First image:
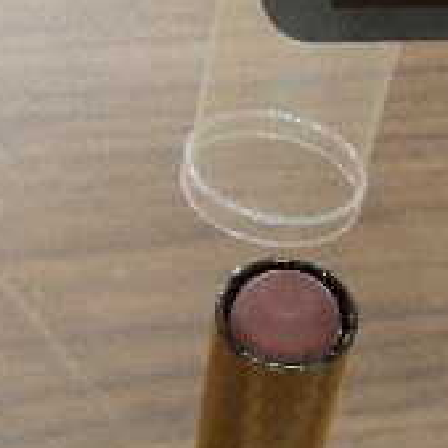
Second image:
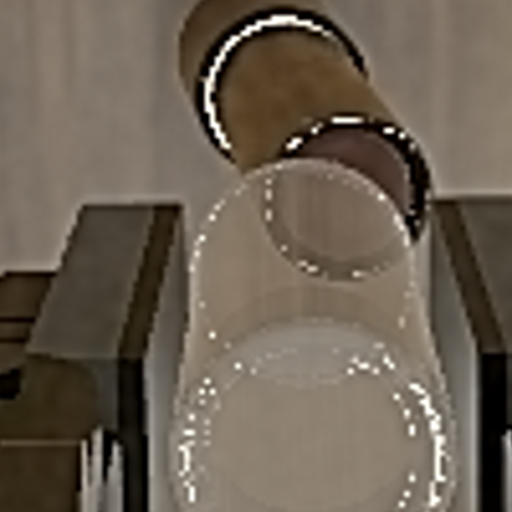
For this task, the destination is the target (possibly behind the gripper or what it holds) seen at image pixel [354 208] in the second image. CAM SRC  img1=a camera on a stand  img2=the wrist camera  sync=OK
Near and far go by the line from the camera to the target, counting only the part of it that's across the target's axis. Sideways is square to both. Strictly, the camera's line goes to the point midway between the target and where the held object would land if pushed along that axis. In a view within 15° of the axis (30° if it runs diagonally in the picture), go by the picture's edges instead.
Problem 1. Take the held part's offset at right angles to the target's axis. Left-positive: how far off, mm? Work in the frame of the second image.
6.2 mm
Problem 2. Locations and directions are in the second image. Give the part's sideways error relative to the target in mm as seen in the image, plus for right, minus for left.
-6.2 mm
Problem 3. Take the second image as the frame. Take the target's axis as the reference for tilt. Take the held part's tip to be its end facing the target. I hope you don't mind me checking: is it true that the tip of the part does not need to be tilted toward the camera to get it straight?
No
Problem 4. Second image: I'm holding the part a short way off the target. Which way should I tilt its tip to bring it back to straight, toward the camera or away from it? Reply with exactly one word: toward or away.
toward
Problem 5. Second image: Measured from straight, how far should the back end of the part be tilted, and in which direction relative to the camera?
8°, away from the camera
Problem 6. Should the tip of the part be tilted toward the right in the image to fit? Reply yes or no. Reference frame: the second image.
no
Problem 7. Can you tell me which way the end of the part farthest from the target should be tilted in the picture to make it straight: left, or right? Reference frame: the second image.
Right
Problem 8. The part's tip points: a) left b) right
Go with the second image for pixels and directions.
b
